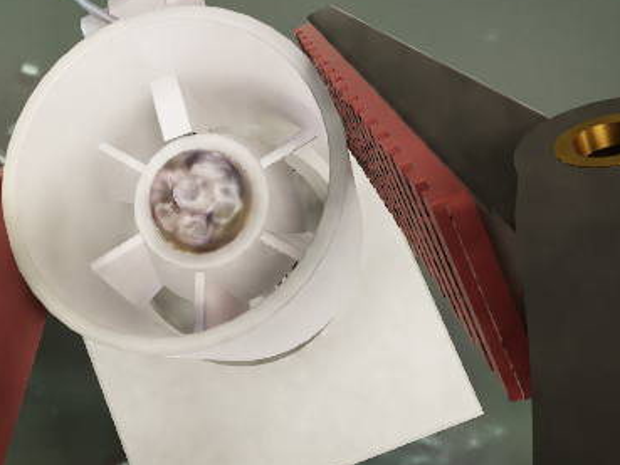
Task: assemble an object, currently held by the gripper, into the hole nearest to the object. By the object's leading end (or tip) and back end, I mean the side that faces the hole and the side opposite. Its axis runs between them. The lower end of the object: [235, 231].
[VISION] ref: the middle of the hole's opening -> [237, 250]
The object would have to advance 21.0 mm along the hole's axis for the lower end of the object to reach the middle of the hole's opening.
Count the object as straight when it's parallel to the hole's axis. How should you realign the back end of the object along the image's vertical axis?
Tilt it down
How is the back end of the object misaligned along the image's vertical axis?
Tilted up
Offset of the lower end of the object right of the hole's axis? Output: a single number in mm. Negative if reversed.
-1.3
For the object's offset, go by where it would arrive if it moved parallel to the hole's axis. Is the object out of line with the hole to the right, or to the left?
left
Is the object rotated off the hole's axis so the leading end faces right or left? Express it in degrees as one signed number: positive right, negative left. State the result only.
14
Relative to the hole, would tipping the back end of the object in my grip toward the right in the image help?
Yes
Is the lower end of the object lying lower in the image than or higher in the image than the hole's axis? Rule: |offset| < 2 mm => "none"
higher
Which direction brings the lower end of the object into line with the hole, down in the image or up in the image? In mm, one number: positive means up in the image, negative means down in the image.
-5.4
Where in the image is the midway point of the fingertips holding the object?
[171, 144]
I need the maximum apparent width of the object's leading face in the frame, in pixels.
247 px
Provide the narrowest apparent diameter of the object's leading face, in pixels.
240 px
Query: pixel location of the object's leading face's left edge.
[119, 236]
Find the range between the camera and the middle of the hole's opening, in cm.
18.5 cm
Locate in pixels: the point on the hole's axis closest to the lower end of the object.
[241, 255]
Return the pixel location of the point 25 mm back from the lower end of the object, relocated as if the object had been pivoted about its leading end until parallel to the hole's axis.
[239, 234]
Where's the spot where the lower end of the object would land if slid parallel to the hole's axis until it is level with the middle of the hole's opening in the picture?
[232, 228]
